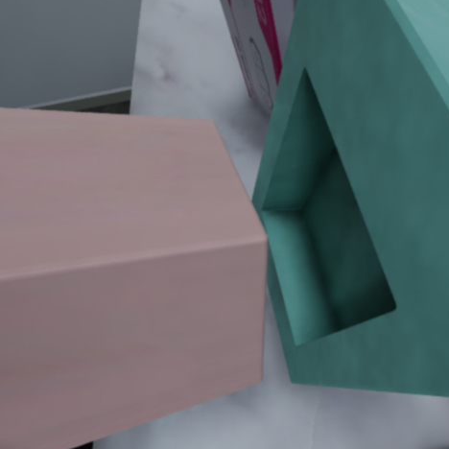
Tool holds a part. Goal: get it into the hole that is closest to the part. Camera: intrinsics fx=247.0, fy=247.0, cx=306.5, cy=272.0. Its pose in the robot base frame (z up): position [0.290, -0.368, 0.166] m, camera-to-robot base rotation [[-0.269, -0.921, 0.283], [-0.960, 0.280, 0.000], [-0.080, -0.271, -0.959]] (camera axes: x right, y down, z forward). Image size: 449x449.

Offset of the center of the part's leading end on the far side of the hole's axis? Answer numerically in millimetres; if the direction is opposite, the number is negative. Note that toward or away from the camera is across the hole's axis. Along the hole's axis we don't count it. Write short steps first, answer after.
Leading end at x=239, y=253, hole at x=299, y=237
Gap along the axis ≈ 17.3 mm
Pushed straight in, it lands at x=290, y=248
Its miss has a component of 9.8 px away from the camera
Scale that way ≈ 1.16 px/mm
Offset = 9.8 / 1.16 = 8.4 mm
Answer: 8.4
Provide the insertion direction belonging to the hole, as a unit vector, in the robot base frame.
[0.00, -0.90, -0.43]
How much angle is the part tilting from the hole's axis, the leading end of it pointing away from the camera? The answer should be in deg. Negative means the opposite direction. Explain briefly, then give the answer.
If it were straight, the part would be seen about 81° from end-on
It's seen about 83° from end-on
Its tail end leans 83 - 81 = 2° away from the camera, so its leading end points towards the camera
Answer: -2
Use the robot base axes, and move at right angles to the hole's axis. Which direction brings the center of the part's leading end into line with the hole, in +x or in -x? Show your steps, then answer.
Move down in the image ≈ -3.1 mm, along [-0.90, 0.18, -0.39]
Move away from the camera ≈ -8.5 mm, along [0.43, 0.38, -0.82]
x: -3.1 × -0.9 + -8.5 × 0.43 = -0.9 mm
Answer: -x
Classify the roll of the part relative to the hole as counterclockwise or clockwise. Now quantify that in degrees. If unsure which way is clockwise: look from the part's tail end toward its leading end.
24° counterclockwise
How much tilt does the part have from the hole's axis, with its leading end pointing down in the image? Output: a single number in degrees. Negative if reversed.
-2
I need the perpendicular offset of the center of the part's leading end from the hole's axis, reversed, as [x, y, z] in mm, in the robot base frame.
[-0.8, -3.8, 8.1]
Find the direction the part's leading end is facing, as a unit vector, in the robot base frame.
[0.02, -0.93, -0.38]
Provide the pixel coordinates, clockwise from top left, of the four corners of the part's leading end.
x=214, y=118, x=270, y=237, x=263, y=382, x=228, y=259
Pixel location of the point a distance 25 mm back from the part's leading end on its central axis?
x=147, y=267
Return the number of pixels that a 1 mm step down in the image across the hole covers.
3.3
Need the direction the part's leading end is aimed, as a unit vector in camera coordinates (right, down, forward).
[0.91, -0.18, 0.37]
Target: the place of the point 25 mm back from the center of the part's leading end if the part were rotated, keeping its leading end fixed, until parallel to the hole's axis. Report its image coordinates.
x=145, y=263
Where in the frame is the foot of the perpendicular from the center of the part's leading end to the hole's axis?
x=242, y=242
